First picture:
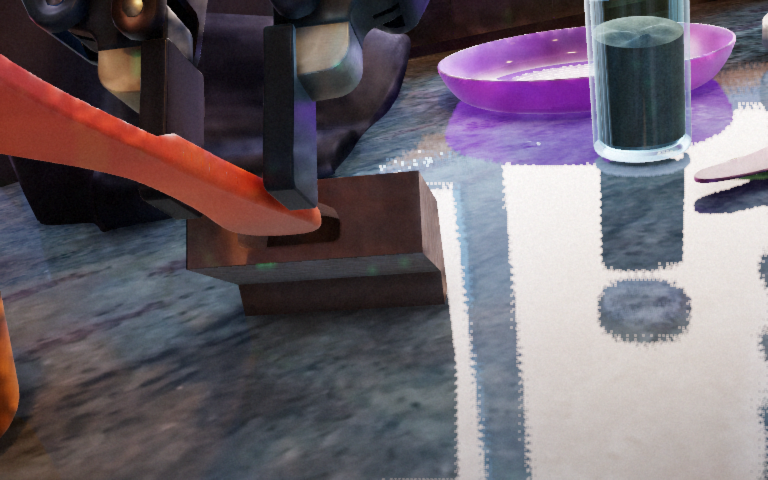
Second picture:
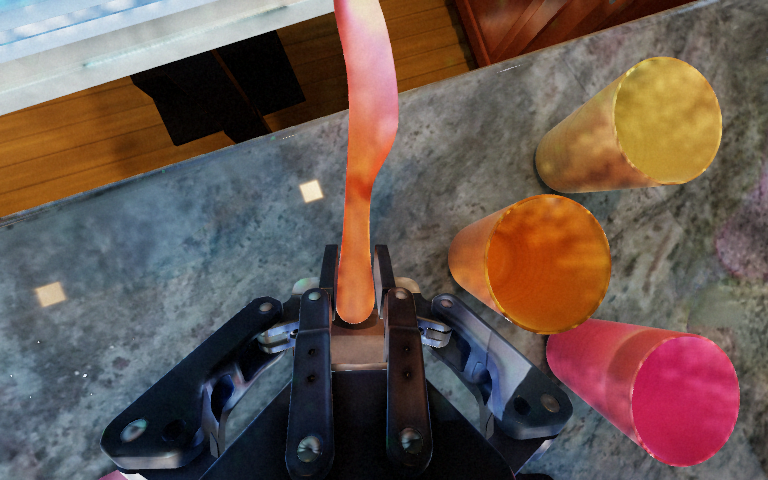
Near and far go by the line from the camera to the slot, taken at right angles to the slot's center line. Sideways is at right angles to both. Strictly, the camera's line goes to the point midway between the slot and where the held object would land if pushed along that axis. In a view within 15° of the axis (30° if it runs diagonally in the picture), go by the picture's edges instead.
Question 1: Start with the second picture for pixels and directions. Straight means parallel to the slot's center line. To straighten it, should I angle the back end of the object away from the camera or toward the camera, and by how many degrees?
Toward the camera, 2.9 degrees
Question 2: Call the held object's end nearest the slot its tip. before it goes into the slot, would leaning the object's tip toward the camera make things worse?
yes
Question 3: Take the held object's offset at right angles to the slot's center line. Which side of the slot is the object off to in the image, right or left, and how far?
Left, 1 mm
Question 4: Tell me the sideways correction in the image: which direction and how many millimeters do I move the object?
Right, 1 mm
